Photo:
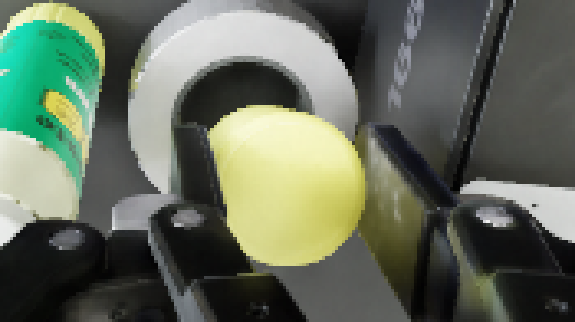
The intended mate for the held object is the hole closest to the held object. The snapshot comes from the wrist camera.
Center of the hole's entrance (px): [242, 122]
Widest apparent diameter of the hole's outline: 130 px
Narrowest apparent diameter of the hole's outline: 116 px
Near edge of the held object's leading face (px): [244, 108]
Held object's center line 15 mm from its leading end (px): [275, 181]
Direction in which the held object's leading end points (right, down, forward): [0.03, -0.04, 1.00]
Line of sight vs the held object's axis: 11.7 deg
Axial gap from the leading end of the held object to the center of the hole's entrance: 30.2 mm
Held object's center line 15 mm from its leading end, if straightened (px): [271, 206]
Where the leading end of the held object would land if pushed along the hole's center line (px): [249, 119]
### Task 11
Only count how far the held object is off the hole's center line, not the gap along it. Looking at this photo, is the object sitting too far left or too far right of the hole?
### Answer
It's sitting too far right.
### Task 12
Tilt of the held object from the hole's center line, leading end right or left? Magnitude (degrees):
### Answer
7.7 deg left
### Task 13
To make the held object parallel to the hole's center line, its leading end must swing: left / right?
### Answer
Right
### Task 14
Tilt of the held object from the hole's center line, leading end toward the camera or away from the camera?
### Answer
Away
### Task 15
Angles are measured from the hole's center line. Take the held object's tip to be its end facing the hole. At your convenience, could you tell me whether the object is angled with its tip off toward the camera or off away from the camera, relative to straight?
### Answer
Away
